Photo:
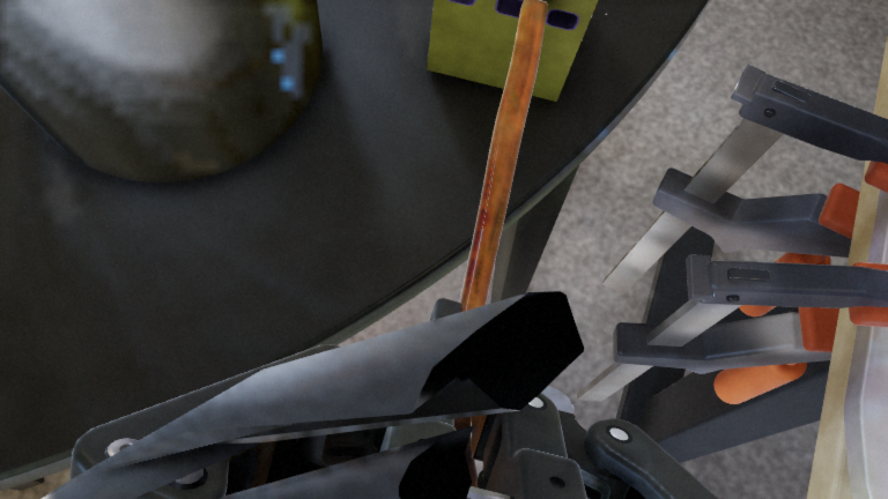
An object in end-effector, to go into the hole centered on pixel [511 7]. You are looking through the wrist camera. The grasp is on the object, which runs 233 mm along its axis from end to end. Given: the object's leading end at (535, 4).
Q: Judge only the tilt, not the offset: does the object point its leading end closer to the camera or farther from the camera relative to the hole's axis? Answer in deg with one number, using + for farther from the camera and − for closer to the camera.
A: 6
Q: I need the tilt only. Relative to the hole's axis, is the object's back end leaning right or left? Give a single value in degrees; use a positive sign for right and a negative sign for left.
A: 1
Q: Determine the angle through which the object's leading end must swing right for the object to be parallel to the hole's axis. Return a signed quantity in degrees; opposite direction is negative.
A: 1
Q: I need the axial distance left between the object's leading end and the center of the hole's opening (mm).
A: 2.5 mm
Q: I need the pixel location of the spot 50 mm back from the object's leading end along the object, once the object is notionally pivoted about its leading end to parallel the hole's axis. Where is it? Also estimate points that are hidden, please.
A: (508, 120)
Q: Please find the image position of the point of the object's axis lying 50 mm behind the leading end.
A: (512, 111)
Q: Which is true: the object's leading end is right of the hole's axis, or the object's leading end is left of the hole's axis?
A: right
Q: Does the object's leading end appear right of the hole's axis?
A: yes
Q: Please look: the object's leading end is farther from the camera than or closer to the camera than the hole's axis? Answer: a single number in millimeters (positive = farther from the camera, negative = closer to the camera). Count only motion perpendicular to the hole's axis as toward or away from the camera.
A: -7.4
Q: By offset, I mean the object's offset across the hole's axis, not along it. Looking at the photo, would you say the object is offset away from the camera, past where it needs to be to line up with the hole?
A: No
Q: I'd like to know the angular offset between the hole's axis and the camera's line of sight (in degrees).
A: 50°
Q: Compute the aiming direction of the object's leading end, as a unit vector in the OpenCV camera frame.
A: [0.20, -0.86, 0.46]
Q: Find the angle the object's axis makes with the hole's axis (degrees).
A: 6°
